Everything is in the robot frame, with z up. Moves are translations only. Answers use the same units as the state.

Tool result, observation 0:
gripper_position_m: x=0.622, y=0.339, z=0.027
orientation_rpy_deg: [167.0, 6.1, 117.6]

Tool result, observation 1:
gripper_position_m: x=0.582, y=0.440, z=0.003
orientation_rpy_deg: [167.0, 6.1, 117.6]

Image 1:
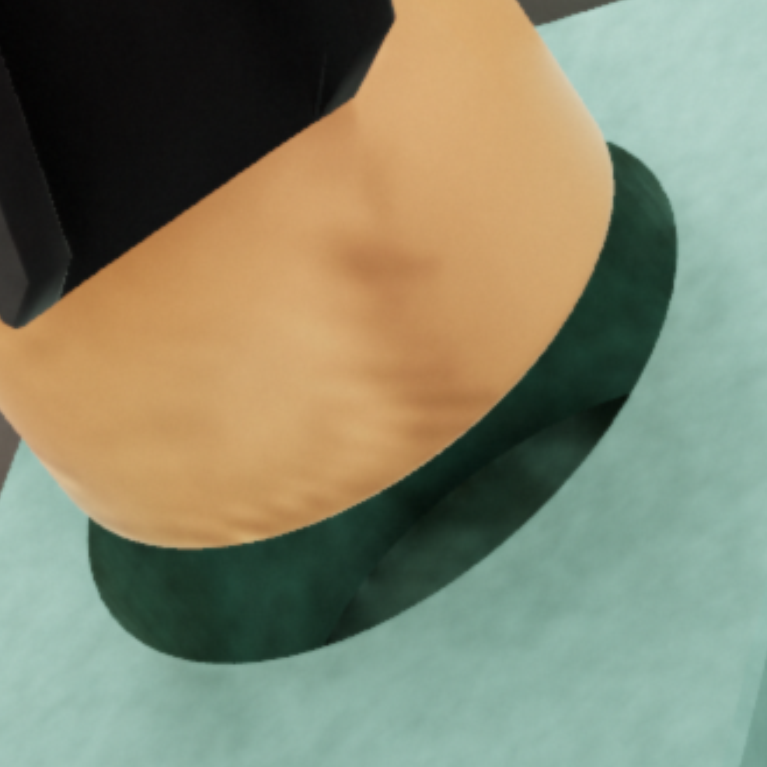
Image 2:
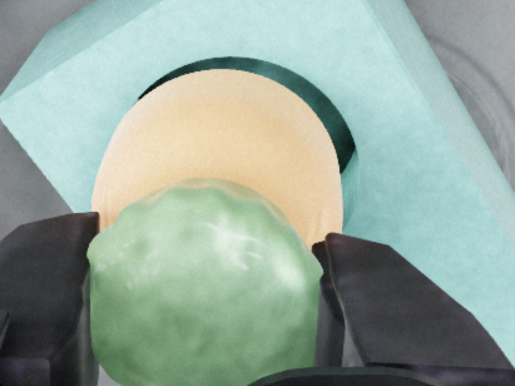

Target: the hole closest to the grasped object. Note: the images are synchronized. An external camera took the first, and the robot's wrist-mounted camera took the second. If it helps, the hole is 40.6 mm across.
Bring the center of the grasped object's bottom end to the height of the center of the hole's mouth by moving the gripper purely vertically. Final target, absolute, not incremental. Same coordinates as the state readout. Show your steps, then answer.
Now at x=0.582, y=0.440, z=0.003
Move by x=0.000, y=0.000, z=-0.005
x: 0.582 + 0.000 = 0.582
y: 0.440 + 0.000 = 0.440
z: 0.003 - 0.005 = -0.002
Answer: x=0.582, y=0.440, z=-0.002
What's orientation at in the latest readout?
[167.0, 6.1, 117.6]
